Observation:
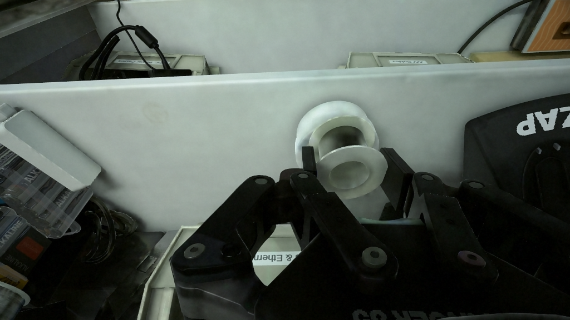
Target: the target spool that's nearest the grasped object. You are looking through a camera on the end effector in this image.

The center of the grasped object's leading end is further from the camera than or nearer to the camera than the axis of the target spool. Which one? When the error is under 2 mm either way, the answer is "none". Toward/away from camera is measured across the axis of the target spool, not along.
nearer
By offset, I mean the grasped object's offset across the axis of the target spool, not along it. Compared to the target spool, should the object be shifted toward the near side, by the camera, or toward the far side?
Toward the far side, 12 mm.
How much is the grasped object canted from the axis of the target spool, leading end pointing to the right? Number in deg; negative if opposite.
1
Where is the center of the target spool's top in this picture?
(336, 154)
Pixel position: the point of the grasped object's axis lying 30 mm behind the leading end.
(347, 173)
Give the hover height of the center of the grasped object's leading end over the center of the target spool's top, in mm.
2 mm
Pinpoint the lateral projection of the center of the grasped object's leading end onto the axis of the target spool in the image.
(337, 156)
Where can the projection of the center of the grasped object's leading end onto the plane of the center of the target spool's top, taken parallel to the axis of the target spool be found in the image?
(340, 140)
